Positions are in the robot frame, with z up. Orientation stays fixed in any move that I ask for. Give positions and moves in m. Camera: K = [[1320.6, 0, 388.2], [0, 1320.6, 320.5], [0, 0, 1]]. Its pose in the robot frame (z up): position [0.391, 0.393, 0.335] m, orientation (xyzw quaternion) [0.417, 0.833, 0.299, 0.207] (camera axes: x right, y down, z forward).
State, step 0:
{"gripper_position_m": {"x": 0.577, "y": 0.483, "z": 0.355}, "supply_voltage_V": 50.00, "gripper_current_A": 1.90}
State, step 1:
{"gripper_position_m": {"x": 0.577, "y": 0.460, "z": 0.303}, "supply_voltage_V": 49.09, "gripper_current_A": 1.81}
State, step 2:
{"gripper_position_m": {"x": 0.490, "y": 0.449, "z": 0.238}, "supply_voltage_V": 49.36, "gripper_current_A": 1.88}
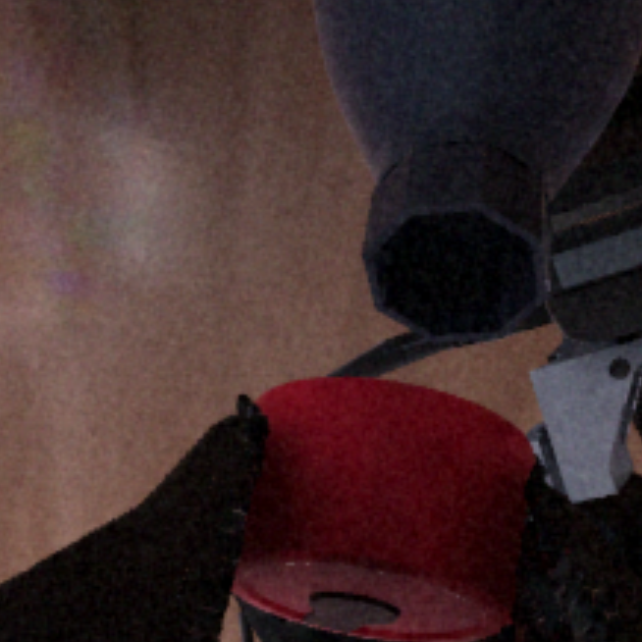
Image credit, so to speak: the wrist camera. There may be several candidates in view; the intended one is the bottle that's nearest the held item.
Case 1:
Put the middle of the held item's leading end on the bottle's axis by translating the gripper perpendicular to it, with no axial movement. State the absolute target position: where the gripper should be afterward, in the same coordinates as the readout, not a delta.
{"x": 0.496, "y": 0.459, "z": 0.238}
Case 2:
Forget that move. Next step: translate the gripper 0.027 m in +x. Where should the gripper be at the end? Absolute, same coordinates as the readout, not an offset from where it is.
{"x": 0.517, "y": 0.449, "z": 0.238}
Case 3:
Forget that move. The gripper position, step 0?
{"x": 0.577, "y": 0.483, "z": 0.355}
